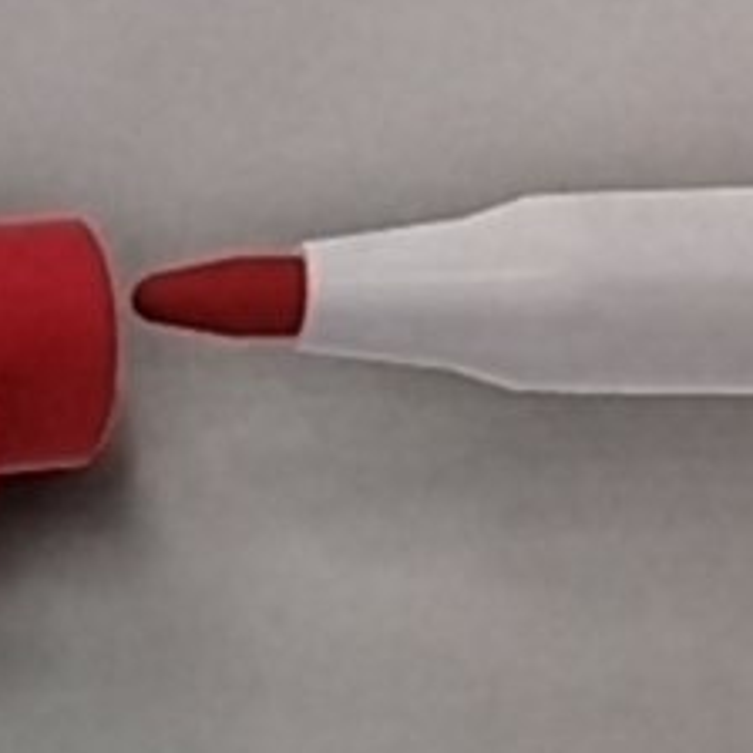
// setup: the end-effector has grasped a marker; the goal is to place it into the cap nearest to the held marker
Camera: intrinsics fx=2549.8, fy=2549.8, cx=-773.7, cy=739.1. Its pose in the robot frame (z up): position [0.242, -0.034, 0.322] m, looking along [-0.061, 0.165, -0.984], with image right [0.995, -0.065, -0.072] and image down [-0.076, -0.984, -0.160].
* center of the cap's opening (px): (81, 340)
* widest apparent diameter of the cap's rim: 215 px
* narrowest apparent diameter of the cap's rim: 62 px
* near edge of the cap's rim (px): (113, 338)
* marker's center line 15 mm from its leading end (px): (509, 293)
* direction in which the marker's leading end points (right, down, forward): [-0.99, -0.01, 0.15]
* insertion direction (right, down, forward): [-1.00, 0.07, 0.05]
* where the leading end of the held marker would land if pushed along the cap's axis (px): (110, 300)
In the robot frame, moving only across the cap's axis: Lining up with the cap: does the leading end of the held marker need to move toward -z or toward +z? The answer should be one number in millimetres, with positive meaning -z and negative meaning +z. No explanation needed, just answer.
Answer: 4.7
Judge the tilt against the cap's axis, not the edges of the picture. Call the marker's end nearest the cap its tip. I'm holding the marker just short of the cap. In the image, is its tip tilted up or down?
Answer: Up
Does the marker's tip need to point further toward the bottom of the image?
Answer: Yes
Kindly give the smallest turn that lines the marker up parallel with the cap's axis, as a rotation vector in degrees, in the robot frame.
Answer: [0, 5, 6]
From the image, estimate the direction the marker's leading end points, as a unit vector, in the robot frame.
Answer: [-0.99, 0.10, -0.08]
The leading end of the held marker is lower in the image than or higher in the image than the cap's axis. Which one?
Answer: higher
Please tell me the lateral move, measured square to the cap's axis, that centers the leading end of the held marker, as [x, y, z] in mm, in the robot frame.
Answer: [0.0, -0.2, -4.7]
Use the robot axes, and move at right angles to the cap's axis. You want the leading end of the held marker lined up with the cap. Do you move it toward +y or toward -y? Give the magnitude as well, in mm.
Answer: 0.2 mm -y
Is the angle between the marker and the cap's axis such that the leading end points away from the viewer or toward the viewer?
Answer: away
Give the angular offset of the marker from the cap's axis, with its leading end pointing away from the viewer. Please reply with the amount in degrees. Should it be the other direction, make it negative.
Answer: 6
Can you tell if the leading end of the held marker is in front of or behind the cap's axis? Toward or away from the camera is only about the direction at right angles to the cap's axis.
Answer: in front
